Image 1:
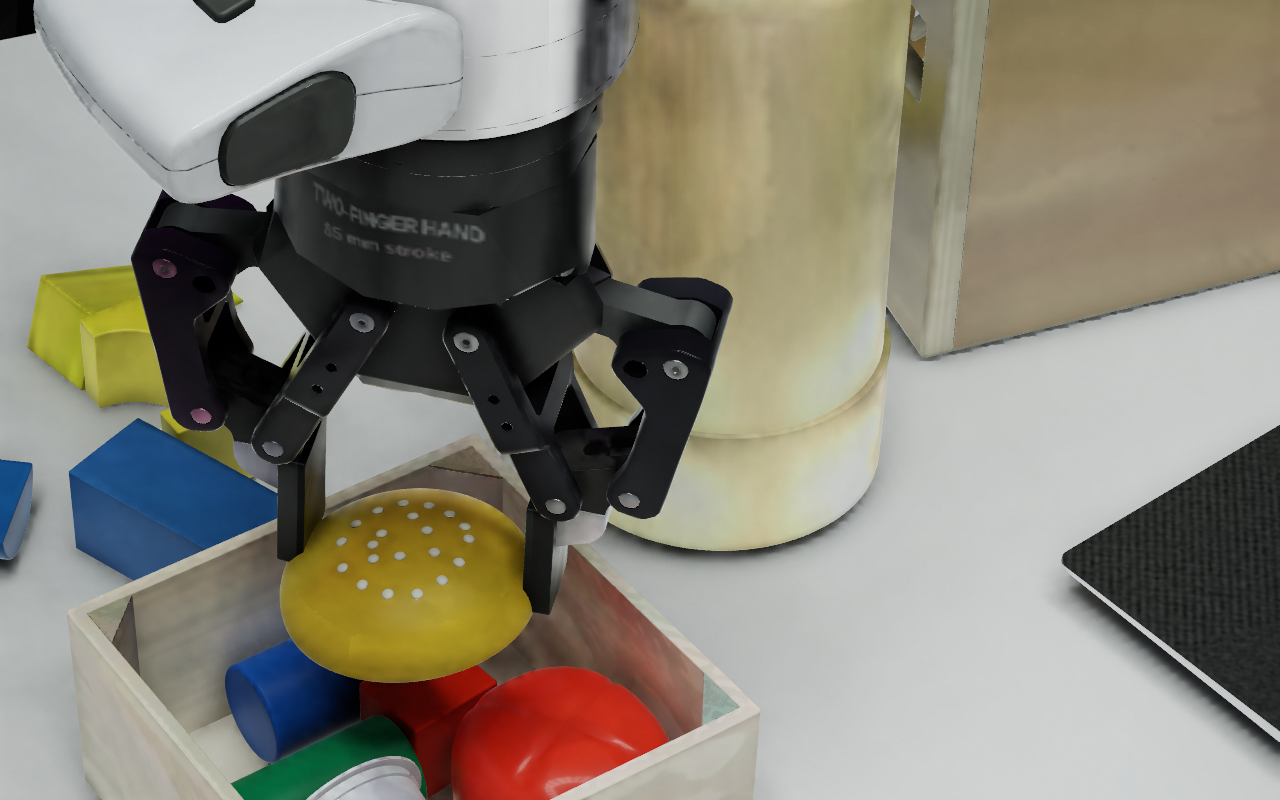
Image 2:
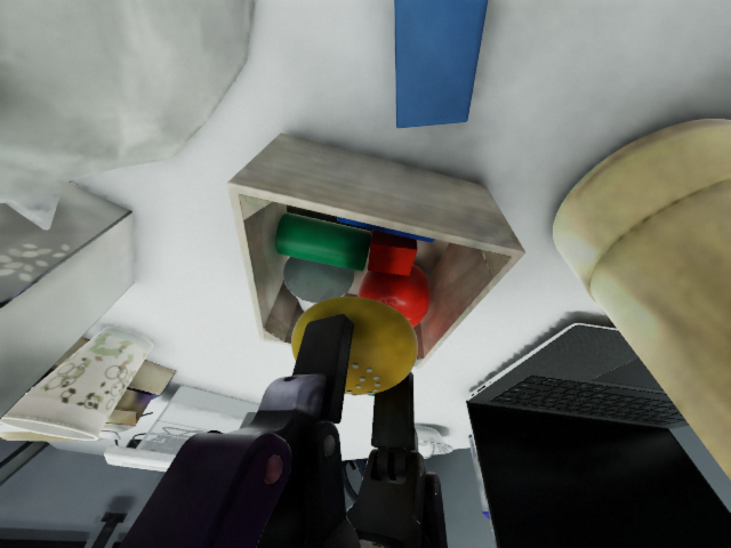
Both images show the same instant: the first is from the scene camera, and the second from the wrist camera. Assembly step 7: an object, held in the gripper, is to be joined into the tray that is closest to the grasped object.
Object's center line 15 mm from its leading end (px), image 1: (405, 557)
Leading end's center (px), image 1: (411, 604)
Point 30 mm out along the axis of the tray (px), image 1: (408, 576)
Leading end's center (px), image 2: (355, 338)

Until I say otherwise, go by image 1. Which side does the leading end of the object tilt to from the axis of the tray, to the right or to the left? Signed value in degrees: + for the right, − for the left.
5

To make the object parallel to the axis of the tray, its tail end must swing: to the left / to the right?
Right
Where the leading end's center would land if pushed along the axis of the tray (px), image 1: (412, 659)
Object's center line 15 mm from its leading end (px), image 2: (352, 363)
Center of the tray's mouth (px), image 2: (357, 308)
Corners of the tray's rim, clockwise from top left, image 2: (238, 193), (515, 256), (416, 365), (264, 339)
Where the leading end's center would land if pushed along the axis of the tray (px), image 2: (359, 309)
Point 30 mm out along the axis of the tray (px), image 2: (351, 355)

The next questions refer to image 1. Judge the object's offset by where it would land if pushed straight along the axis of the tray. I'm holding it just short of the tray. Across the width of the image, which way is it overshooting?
To the right.
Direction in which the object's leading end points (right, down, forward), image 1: [0.07, 0.82, 0.57]
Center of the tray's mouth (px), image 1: (409, 660)
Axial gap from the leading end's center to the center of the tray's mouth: 19.8 mm

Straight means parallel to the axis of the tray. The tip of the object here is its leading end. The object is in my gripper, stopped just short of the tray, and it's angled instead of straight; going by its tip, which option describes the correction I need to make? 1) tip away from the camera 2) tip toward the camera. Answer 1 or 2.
1

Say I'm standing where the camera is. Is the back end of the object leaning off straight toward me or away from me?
Away

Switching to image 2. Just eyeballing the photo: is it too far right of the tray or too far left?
It's too far right.

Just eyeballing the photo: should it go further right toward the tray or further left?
It should go further left.
